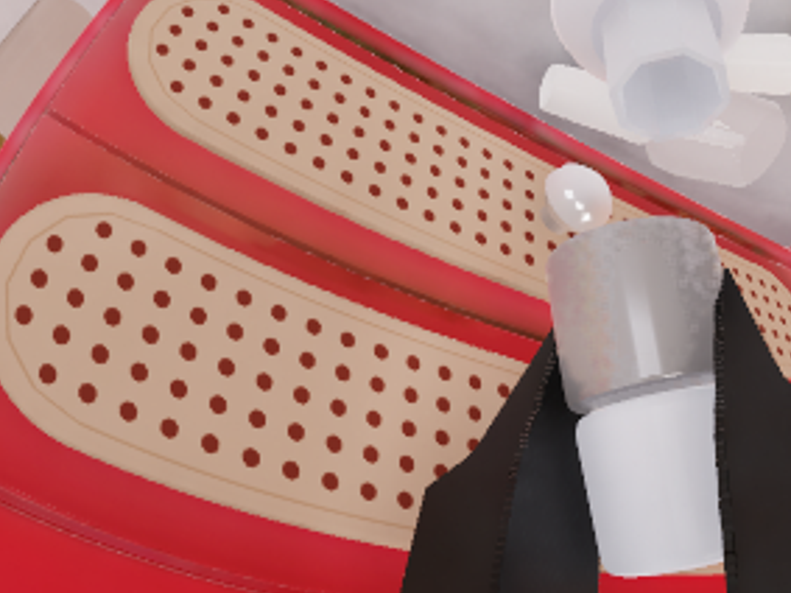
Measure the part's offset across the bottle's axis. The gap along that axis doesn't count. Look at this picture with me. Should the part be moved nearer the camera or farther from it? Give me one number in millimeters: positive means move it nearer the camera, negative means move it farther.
+8.5 mm

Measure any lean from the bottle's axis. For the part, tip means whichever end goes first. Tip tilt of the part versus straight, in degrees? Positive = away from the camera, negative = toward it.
-15°

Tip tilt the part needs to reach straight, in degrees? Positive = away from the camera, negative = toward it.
+15°

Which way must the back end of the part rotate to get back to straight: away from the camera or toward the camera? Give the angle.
Toward the camera, 15°

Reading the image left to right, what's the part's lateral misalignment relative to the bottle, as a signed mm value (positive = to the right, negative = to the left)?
-10.0 mm

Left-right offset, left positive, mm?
10.0 mm

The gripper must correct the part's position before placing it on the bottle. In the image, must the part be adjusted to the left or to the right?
To the right

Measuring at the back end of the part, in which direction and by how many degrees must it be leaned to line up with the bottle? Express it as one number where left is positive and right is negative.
+3°
